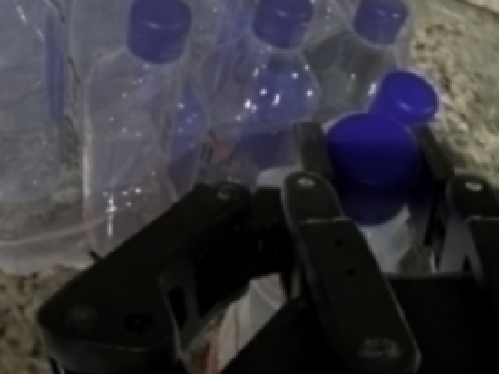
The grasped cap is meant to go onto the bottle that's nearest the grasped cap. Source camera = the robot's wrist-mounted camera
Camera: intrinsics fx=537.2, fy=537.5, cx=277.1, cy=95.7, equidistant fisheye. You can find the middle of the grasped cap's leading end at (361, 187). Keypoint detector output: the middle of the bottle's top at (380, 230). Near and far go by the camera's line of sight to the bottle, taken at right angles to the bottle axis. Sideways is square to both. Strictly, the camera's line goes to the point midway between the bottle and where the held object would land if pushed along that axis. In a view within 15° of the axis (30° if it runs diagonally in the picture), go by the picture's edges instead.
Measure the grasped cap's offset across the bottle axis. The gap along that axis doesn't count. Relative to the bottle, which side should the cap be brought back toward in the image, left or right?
Right
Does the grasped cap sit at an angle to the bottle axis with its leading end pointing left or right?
right
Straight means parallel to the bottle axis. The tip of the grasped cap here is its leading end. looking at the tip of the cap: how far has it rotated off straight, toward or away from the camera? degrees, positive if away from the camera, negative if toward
+10°
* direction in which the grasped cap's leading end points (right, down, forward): [-0.05, 0.71, 0.71]
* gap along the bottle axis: 17.5 mm
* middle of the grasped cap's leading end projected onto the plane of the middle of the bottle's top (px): (341, 218)
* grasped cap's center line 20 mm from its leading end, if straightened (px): (388, 145)
